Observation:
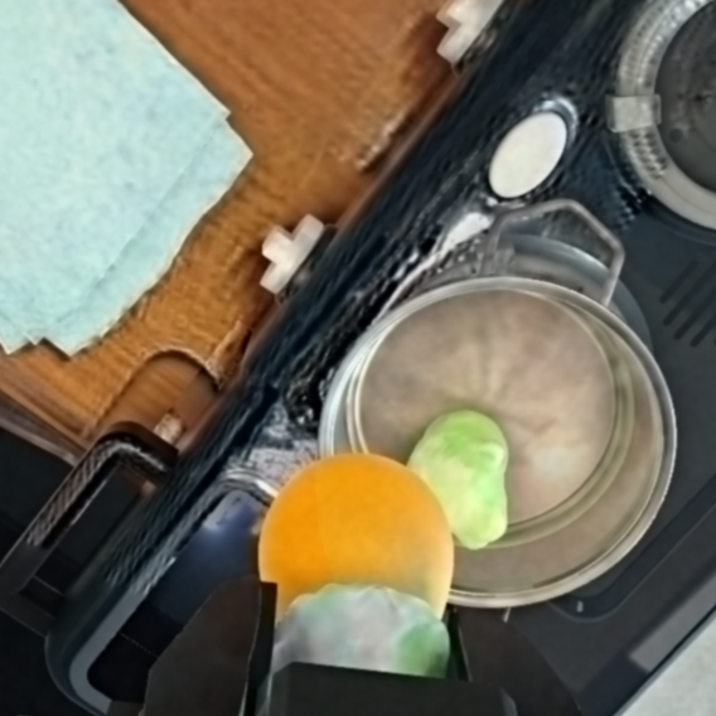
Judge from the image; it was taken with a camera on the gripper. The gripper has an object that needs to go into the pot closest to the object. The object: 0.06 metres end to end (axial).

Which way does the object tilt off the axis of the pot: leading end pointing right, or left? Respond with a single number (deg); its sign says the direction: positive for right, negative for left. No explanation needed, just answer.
-1
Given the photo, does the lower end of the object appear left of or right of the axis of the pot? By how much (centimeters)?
Left, 3.55 cm
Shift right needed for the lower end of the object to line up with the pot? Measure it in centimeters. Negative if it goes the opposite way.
3.55
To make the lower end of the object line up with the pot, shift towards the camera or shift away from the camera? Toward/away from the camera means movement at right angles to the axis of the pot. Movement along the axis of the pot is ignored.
Away
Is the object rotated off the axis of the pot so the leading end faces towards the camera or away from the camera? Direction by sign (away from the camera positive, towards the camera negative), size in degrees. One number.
-1
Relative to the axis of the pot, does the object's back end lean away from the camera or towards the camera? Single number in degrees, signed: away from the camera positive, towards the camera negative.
1
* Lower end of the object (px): (356, 531)
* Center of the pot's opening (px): (497, 449)
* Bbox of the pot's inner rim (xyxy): [328, 286, 666, 600]
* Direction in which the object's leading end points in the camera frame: [-0.01, -0.29, 0.96]
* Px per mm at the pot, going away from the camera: 3.3
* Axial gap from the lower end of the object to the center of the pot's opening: 7.94 cm
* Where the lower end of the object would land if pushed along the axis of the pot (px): (362, 396)
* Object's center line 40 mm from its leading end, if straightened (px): (351, 638)
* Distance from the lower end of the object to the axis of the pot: 4.07 cm
